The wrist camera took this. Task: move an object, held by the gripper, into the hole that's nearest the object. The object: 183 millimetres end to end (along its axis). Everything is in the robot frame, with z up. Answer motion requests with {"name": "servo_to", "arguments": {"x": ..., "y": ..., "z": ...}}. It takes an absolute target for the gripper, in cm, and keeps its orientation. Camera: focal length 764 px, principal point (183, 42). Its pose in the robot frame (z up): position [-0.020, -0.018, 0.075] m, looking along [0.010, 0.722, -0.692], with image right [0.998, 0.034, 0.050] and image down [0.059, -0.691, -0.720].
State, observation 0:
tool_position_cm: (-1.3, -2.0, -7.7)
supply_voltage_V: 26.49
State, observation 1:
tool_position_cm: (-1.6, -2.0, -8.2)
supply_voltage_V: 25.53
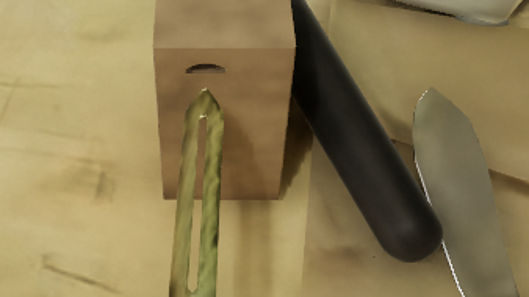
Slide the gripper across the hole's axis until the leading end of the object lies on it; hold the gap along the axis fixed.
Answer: {"name": "servo_to", "arguments": {"x": -1.6, "y": -2.0, "z": -8.4}}
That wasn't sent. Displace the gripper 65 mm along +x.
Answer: {"name": "servo_to", "arguments": {"x": 4.9, "y": -2.0, "z": -8.2}}
